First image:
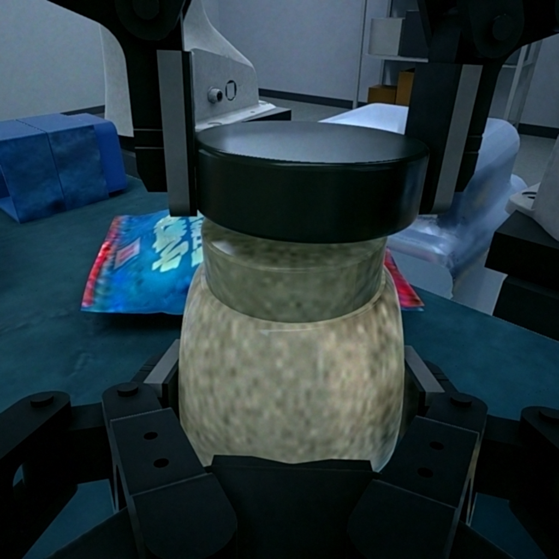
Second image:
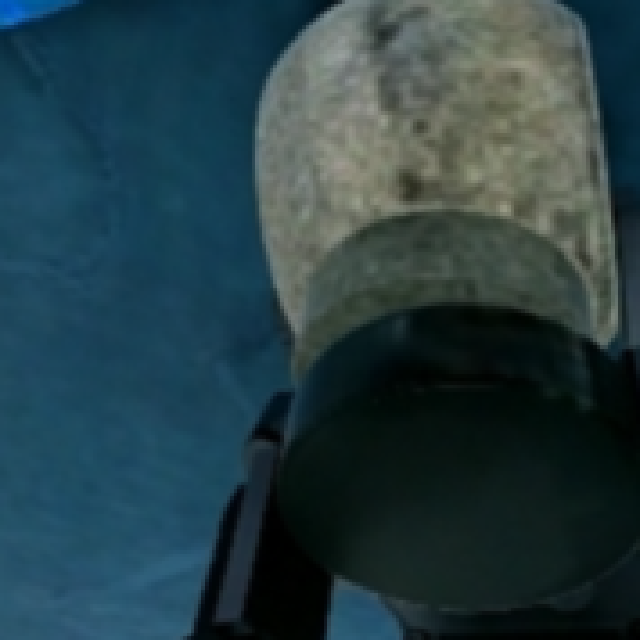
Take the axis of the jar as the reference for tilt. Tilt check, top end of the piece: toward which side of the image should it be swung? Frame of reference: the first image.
Left
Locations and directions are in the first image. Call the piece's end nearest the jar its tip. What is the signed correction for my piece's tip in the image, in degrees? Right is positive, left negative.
2°
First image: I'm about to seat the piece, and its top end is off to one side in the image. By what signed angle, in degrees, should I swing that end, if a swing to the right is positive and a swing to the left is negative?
-2°
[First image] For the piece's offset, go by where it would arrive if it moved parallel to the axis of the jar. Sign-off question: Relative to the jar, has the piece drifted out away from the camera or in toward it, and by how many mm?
In toward the camera, 3.6 mm
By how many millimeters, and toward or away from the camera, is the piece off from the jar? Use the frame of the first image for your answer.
3.6 mm toward the camera.
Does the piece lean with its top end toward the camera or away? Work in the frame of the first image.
away
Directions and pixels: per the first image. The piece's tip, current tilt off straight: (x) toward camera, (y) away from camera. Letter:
x
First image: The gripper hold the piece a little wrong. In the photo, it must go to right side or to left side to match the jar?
Left side
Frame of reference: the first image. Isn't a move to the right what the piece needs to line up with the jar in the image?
No
